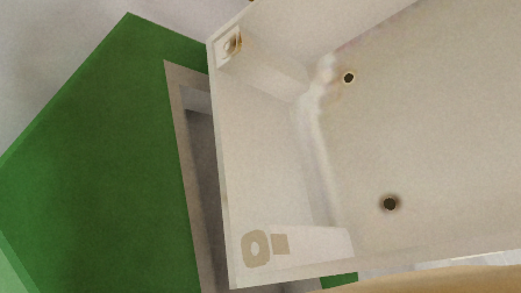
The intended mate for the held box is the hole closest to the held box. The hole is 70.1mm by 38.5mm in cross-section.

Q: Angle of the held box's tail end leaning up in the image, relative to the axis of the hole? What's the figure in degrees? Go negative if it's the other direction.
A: -3
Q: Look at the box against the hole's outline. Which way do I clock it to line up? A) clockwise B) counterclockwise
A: B
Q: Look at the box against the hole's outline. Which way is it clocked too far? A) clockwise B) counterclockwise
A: A
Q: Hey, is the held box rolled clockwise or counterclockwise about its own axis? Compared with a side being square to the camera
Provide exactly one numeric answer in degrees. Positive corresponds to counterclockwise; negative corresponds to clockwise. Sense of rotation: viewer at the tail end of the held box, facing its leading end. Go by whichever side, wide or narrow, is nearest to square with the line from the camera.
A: -26
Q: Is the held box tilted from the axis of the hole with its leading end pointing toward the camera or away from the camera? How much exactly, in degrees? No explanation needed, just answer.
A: 1° away
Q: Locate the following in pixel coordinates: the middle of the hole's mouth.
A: (248,195)
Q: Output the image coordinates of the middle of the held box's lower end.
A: (262,155)
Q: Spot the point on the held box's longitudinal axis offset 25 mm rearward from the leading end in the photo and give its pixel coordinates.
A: (337,119)
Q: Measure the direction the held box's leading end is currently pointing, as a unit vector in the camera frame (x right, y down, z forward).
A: [-0.69, 0.40, 0.61]
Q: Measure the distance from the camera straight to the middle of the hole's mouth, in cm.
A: 10.2 cm
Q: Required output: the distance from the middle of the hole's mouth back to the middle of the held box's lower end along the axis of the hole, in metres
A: 0.0102
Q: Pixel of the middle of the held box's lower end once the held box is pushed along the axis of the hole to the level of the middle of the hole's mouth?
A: (238,168)
